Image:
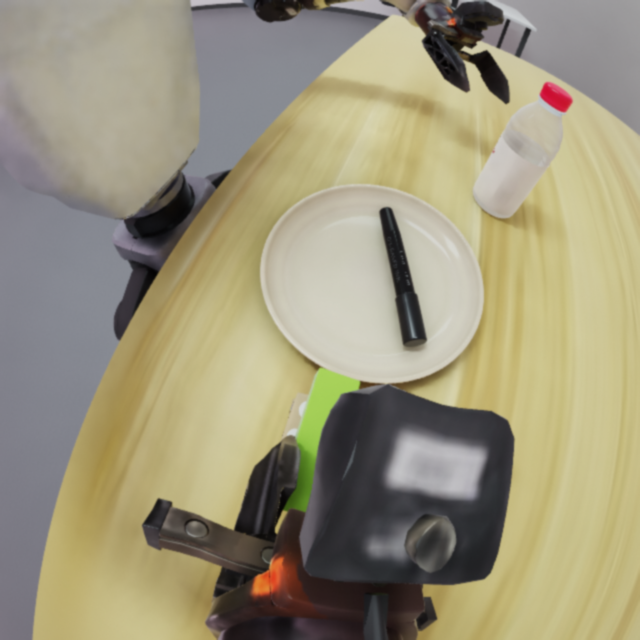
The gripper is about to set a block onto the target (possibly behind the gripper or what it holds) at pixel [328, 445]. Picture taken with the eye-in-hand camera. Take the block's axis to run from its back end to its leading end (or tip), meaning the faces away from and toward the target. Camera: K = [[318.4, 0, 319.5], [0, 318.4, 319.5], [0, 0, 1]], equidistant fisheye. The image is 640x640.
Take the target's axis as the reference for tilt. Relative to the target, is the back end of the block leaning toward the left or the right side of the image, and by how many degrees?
Toward the right side, 9 degrees
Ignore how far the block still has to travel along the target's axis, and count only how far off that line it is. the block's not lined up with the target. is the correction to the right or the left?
to the right
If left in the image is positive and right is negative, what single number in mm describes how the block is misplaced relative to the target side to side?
+8.0 mm
